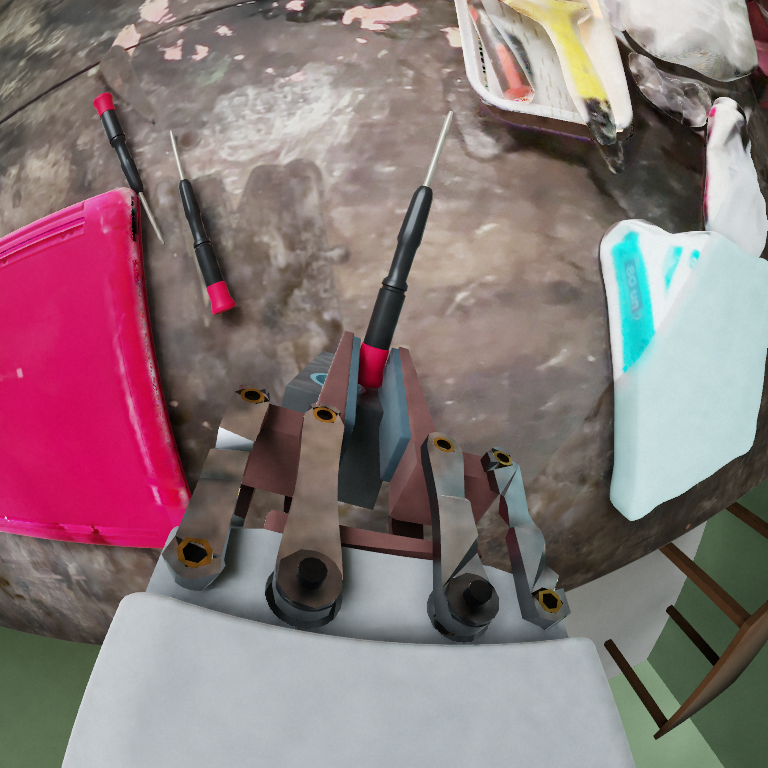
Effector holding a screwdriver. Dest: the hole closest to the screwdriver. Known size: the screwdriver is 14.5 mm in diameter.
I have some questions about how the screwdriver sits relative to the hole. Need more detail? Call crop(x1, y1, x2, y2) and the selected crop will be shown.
crop(260, 250, 480, 470)
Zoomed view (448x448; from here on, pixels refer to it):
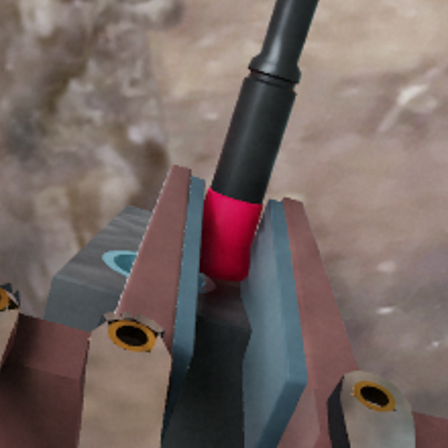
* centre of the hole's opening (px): (159, 270)
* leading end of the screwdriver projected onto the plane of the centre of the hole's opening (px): (208, 285)
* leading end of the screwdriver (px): (213, 268)
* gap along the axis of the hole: 3.7 mm
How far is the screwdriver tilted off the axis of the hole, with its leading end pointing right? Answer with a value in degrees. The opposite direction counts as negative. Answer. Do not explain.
-1
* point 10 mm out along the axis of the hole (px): (171, 224)
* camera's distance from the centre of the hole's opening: 15.8 cm
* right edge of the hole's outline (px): (205, 283)
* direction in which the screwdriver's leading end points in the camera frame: [-0.29, 0.93, 0.23]
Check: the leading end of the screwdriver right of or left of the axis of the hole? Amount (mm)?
right, 10.7 mm
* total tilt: 1°
